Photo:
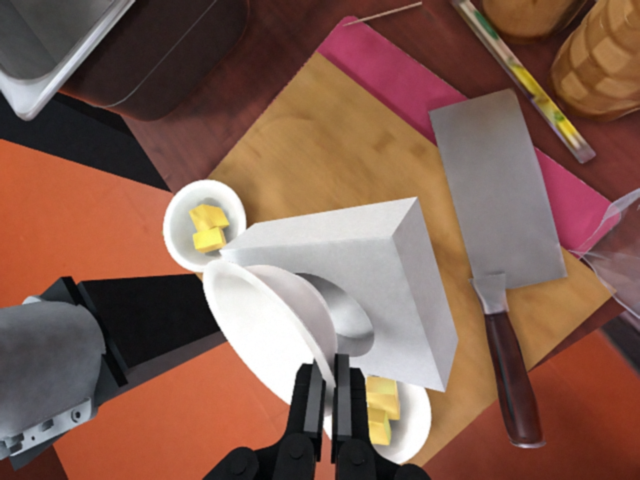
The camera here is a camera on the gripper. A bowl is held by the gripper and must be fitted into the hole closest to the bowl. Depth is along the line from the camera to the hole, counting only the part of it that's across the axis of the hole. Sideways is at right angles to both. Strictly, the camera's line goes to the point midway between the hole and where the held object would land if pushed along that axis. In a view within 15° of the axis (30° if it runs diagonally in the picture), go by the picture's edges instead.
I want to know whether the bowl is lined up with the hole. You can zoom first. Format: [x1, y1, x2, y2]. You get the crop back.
[230, 170, 510, 450]
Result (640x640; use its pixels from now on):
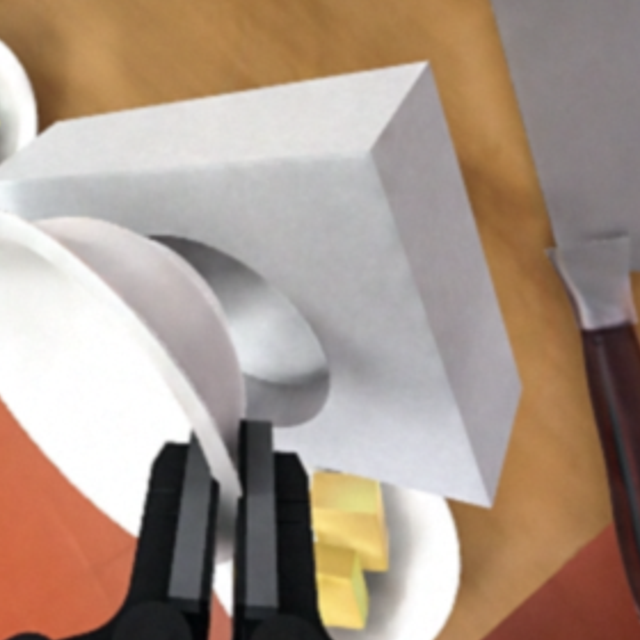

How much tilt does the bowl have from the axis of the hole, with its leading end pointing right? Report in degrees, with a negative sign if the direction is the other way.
+8

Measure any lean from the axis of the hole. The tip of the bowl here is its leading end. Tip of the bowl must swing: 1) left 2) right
1

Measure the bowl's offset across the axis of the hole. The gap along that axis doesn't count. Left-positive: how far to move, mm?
-14.2 mm

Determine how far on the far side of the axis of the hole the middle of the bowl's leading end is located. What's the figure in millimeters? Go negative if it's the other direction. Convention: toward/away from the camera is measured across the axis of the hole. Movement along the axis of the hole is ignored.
-19.3
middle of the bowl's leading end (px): [169, 304]
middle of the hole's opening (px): [211, 336]
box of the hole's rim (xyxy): [109, 235, 329, 427]
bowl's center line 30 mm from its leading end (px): [81, 383]
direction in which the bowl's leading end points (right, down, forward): [0.63, -0.46, 0.62]
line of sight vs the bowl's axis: 61°
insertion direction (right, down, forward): [0.51, -0.53, 0.68]
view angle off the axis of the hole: 58°
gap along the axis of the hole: 12.3 mm
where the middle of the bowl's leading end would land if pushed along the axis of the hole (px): [194, 273]
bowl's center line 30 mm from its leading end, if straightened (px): [96, 394]
